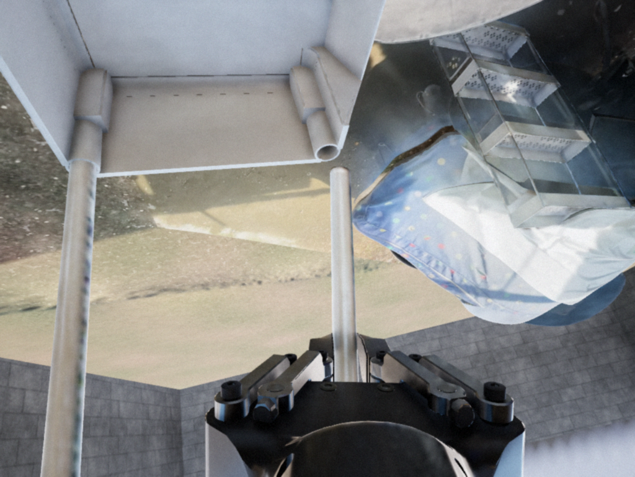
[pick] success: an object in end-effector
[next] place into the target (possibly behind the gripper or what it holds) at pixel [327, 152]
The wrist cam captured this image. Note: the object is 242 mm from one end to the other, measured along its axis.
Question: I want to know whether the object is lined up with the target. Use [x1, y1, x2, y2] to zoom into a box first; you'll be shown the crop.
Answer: [260, 110, 400, 250]
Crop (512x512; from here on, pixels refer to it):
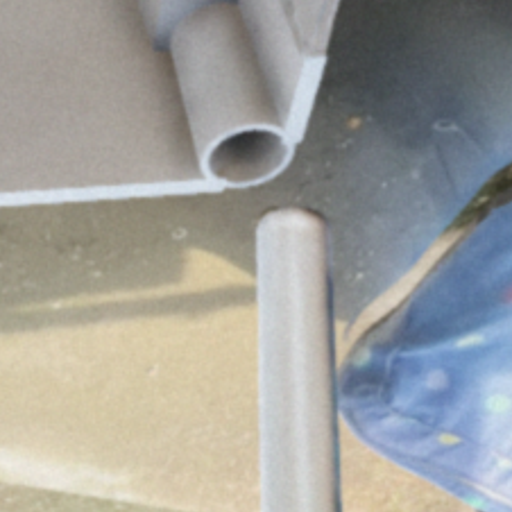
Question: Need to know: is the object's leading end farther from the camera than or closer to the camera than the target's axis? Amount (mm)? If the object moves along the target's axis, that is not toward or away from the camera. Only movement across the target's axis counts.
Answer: Farther, 13.1 mm
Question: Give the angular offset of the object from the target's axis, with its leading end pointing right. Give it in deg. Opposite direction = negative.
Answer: 12
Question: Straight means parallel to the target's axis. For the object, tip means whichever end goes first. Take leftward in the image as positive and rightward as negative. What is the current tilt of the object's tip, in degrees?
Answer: -12°
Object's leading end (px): (293, 228)
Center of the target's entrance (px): (247, 157)
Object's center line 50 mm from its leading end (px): (300, 460)
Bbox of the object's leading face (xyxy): [256, 206, 330, 249]
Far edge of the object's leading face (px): (299, 249)
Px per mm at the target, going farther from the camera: 3.3
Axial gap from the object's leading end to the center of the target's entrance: 9.4 mm
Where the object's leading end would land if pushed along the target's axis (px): (283, 189)
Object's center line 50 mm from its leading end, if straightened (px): (357, 453)
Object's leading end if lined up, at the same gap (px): (258, 196)
